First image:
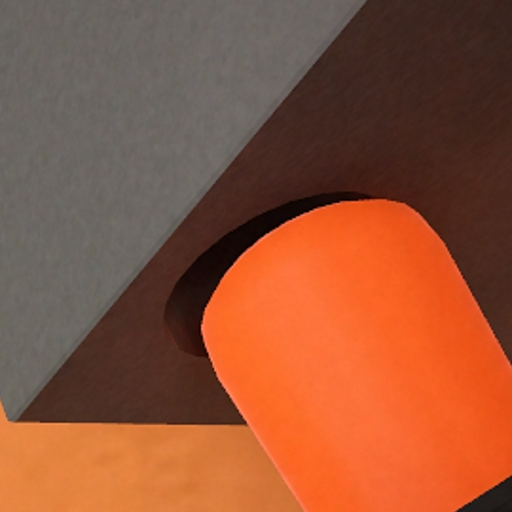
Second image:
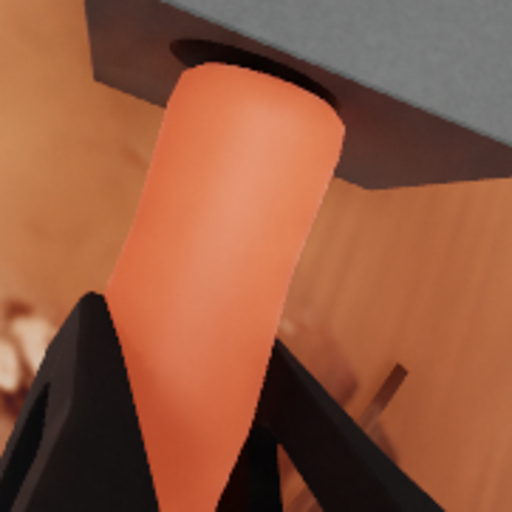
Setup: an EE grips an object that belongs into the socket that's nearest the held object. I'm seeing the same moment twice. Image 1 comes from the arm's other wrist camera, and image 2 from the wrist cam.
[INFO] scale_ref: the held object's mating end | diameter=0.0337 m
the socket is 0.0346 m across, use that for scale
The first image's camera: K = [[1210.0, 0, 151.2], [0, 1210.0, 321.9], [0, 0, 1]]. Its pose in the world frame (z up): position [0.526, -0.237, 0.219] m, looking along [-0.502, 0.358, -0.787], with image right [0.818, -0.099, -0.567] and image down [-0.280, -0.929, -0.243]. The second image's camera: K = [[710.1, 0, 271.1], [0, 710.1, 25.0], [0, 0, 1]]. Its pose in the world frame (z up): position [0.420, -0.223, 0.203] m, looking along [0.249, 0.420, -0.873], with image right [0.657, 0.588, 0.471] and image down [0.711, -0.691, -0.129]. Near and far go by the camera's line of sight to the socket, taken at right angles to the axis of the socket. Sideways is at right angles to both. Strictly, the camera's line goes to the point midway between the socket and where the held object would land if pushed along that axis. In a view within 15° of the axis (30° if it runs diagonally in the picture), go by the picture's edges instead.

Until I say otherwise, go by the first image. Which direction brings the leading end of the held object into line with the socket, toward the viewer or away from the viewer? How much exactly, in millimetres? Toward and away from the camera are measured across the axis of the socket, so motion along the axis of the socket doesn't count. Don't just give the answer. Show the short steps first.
The first image: leading end at (307, 274), socket at (282, 280)
The second image: leading end at (265, 92), socket at (254, 79)
Let g be the gap along the axis, d the offset away from the first image's camera, and s the offset to the right in the first image
s ≈ 3.3 mm
In the first image it looks 0.8 mm out along the axis: 0.87 g + 0.49 d - 0.01 s = 0.8
In the second image it looks 3.1 mm across the axis (right is positive): -0.64 d + 0.77 s = 3.1
Solving: g = 1.4 mm, d = -0.9 mm
=> 0.9 mm away
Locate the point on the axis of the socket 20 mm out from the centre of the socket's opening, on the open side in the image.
(348, 401)
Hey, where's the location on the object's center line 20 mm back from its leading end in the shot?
(378, 393)
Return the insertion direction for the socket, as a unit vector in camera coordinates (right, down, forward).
[-0.37, -0.78, 0.50]
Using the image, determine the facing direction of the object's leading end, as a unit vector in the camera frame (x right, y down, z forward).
[-0.38, -0.77, 0.52]
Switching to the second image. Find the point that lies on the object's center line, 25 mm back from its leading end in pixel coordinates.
(222, 220)
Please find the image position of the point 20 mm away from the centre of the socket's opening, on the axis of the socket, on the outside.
(216, 179)
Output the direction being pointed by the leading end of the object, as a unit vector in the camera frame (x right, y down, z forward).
[0.32, -0.90, 0.31]
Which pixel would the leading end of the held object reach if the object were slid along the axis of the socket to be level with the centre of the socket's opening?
(268, 86)
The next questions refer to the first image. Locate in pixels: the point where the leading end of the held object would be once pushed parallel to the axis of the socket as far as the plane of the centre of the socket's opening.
(302, 266)
